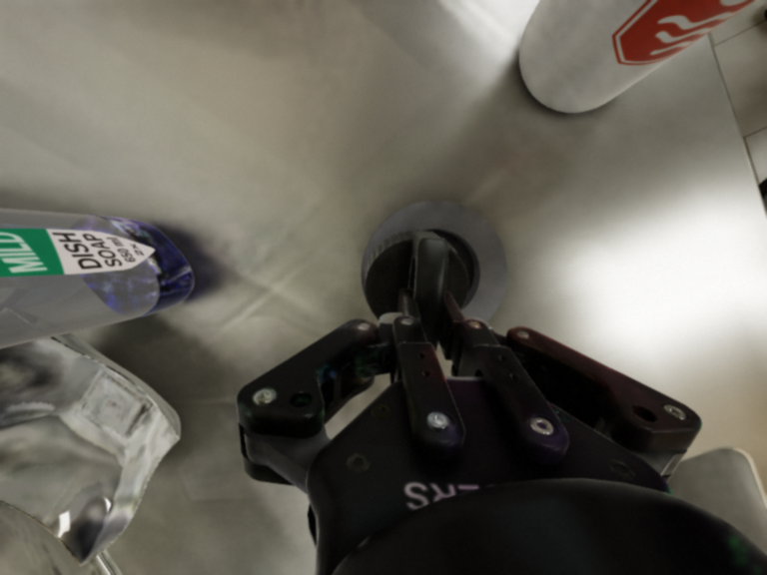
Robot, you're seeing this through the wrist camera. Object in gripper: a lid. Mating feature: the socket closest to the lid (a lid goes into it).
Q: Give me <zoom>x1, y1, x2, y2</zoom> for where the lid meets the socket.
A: <zoom>310, 180, 520, 390</zoom>
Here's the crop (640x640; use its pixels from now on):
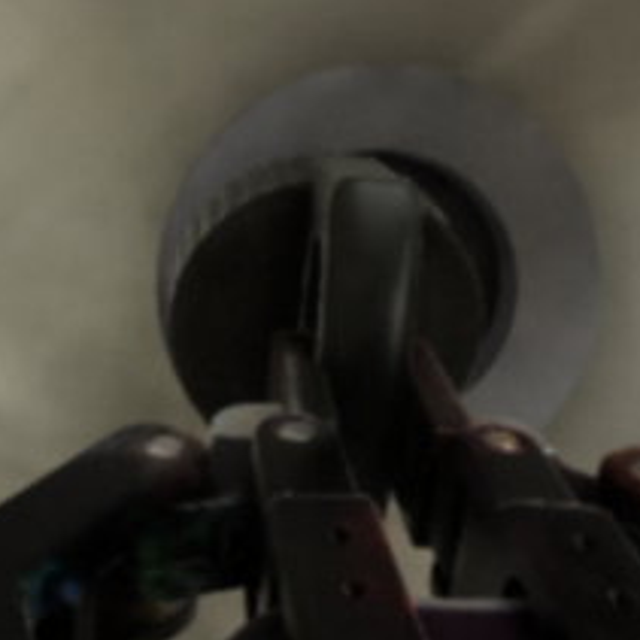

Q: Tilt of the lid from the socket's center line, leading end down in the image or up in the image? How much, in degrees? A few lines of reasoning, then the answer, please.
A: Leading end at [315, 297]
50 mm back along its center line: [345, 397]
If it were straight, that would be at [322, 329]
The difference has a component of 69.3 px down in the image
At about 5.35 px/mm, that's 69.3 / 5.35 = 13.0 mm
Its back end leans asin(13.0 / 50) = 15° that way, so its leading end points up in the image
Answer: Up, 15°

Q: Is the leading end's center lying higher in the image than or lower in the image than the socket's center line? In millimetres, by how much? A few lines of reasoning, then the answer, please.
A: Leading end at [315, 297], socket at [375, 290]
Gap along the axis ≈ 16.3 mm
Pushed straight in, it lands at [313, 289]
Its miss has a component of 0.6 px up in the image
Scale that way ≈ 3.93 px/mm
Offset = 0.6 / 3.93 = 0.2 mm
Answer: Higher, 0.2 mm

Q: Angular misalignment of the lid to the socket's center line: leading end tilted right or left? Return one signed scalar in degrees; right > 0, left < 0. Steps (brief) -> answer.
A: Leading end at [315, 297]
50 mm back along its center line: [345, 397]
If it were straight, that would be at [322, 329]
The difference has a component of 24.3 px right
At about 5.48 px/mm, that's 24.3 / 5.48 = 4.4 mm
Its back end leans asin(4.4 / 50) = 5° that way, so its leading end points left
Answer: -5
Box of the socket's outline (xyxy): [237, 150, 517, 424]
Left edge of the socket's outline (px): [235, 289]
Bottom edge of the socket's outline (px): [371, 426]
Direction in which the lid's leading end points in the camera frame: [-0.02, -0.40, 0.91]
